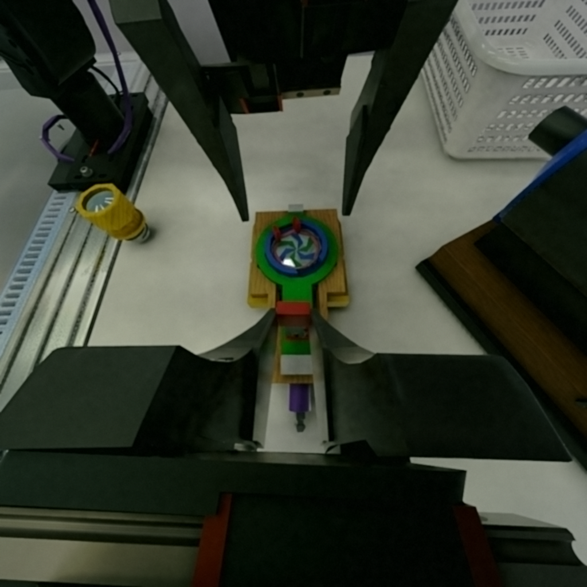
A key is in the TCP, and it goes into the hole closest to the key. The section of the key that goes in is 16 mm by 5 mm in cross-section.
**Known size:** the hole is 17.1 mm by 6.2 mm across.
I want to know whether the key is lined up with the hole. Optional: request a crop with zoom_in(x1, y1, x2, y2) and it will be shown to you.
zoom_in(250, 270, 350, 370)
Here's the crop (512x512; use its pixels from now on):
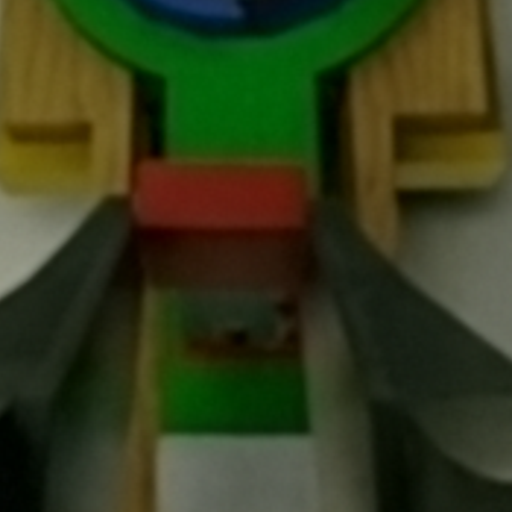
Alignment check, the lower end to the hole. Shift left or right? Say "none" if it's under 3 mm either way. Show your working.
Lower end at (230, 336), hole at (244, 327)
Gap along the axis ≈ 4.6 mm
Pushed straight in, it lands at (231, 340)
Its miss has a component of 12.4 px left
Scale that way ≈ 5.87 px/mm
Offset = 12.4 / 5.87 = 2.1 mm
=> none
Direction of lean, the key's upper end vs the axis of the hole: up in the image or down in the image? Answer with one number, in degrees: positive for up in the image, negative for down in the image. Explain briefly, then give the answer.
Lower end at (230, 336)
50 mm back along its center line: (223, 200)
If it were straight, that would be at (215, 267)
The difference has a component of 68.4 px up in the image
At about 7.82 px/mm, that's 68.4 / 7.82 = 8.7 mm
Its upper end leans asin(8.7 / 50) = 10° that way, so its lower end points down in the image
=> 10
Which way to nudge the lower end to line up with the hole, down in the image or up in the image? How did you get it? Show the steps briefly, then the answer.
Lower end at (230, 336), hole at (244, 327)
Gap along the axis ≈ 4.6 mm
Pushed straight in, it lands at (231, 340)
Its miss has a component of 13.1 px down in the image
Scale that way ≈ 5.93 px/mm
Offset = 13.1 / 5.93 = 2.2 mm
=> up
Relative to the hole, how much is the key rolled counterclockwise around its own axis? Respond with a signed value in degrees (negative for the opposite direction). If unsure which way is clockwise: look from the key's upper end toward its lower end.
-2
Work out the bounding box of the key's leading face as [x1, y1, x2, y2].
[187, 325, 274, 346]
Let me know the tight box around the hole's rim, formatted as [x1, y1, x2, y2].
[193, 307, 296, 347]
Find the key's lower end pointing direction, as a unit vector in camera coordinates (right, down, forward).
[0.03, 0.51, 0.86]
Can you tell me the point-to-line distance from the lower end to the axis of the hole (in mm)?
3.1 mm
